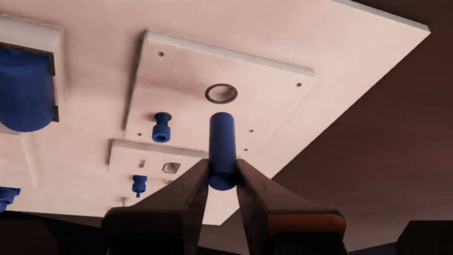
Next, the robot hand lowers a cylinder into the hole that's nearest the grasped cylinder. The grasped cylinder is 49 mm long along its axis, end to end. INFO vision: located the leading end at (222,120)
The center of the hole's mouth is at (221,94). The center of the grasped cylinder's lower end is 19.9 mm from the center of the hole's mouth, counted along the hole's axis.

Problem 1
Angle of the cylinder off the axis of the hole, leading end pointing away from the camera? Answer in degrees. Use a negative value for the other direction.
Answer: 13

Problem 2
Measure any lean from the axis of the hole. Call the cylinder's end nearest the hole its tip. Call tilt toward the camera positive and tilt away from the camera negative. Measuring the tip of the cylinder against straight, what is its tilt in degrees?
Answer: -13°

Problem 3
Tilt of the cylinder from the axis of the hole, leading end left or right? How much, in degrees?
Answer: right, 1°
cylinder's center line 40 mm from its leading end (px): (222,169)
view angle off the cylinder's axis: 42°
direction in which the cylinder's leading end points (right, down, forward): [-0.01, -0.69, 0.72]
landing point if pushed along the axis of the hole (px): (221,96)
